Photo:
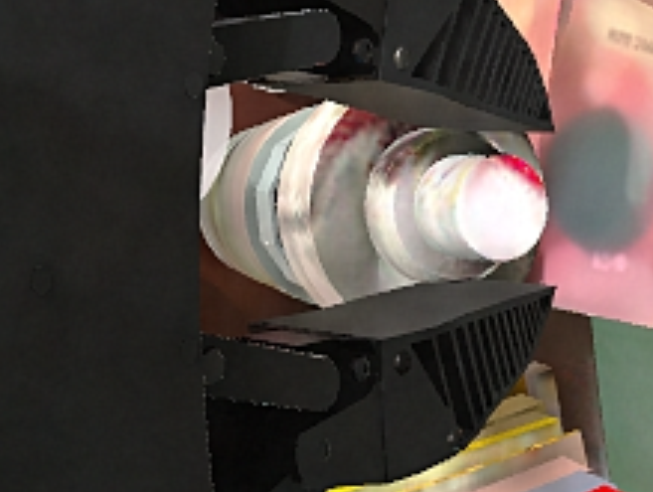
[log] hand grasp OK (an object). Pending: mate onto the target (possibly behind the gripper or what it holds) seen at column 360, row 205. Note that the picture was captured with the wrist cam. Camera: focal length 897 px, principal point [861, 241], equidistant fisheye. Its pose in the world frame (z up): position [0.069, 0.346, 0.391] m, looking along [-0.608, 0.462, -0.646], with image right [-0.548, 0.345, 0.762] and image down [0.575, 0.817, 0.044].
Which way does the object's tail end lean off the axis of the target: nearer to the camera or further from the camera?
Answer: further
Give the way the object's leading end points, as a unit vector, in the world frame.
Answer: [0.03, -0.02, -1.00]
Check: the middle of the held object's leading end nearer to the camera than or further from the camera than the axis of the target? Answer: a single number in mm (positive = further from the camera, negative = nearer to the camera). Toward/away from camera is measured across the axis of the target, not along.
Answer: -3.6
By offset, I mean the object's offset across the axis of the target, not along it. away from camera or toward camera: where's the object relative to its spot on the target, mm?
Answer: toward camera, 3.6 mm
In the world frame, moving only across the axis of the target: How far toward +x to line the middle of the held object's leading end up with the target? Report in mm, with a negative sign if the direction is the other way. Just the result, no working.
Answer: -2.6
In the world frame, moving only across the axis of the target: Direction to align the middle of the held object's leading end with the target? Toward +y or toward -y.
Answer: +y
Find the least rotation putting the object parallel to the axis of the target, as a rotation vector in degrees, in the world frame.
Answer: [1, 2, 0]
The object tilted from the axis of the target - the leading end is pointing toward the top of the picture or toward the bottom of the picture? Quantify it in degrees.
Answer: 0 deg
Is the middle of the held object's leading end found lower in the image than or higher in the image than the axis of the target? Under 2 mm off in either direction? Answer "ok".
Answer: ok
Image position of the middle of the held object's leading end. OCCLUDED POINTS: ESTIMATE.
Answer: [396, 205]
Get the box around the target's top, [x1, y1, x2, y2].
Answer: [269, 108, 445, 303]
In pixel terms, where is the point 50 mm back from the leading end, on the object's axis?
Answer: [491, 207]
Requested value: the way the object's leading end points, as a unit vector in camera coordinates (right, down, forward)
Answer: [-0.78, -0.04, 0.62]
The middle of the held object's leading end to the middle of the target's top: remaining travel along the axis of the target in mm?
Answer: Can't tell exactly from this far: probably 22 to 49 mm. A closer look would settle it.
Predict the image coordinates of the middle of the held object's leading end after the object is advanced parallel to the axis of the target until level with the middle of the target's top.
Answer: [348, 203]
